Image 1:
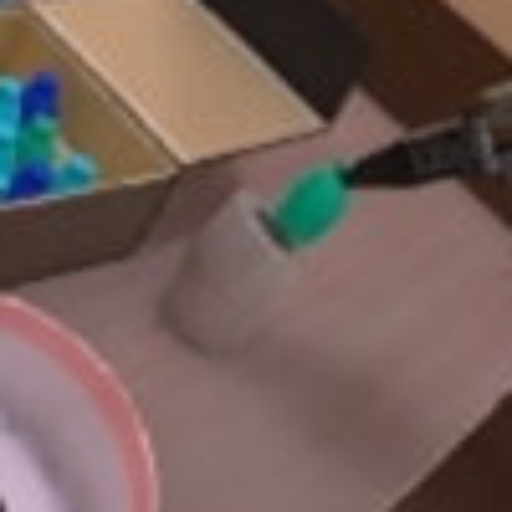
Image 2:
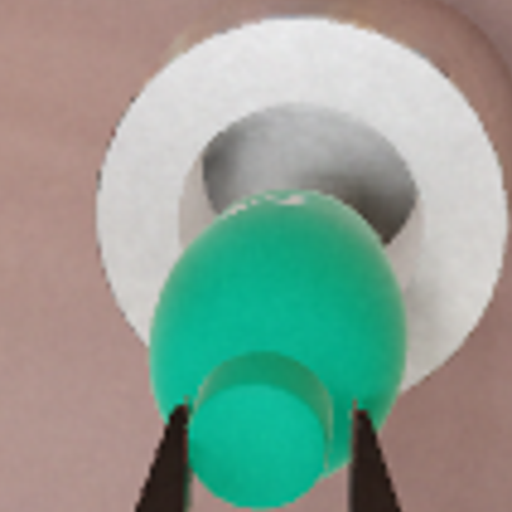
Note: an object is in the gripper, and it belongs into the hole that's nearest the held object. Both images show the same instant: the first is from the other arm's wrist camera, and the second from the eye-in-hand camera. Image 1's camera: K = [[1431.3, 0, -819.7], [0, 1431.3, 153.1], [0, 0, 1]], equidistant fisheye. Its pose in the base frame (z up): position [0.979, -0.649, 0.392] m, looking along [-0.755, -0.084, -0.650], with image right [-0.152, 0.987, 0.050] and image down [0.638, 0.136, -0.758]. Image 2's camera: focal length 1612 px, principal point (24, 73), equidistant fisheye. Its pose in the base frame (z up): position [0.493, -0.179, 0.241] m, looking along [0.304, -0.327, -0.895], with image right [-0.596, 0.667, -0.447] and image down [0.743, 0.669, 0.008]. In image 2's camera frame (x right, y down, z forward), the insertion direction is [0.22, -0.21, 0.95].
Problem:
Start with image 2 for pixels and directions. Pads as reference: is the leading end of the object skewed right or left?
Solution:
Right
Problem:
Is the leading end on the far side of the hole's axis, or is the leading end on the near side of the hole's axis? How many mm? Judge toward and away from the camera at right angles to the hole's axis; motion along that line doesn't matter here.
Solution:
5 mm to the far side
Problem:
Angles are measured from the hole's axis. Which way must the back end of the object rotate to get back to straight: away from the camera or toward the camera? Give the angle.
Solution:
Toward the camera, 2°
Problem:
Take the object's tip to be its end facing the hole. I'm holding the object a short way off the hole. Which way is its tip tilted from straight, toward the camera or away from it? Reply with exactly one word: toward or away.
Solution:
toward
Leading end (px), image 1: (290, 228)
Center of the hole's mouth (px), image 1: (274, 229)
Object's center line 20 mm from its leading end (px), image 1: (320, 199)
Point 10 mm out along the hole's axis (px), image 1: (288, 214)
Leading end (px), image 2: (291, 283)
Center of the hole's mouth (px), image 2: (300, 225)
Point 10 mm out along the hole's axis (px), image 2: (294, 252)
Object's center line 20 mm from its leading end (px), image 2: (276, 355)
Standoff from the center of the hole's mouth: 7 mm
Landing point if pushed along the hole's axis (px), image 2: (294, 264)
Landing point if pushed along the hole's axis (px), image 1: (280, 237)
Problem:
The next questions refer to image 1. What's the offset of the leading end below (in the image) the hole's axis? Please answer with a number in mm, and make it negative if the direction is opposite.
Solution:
5
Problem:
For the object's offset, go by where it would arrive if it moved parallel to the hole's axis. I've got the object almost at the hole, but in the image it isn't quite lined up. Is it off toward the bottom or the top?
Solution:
bottom
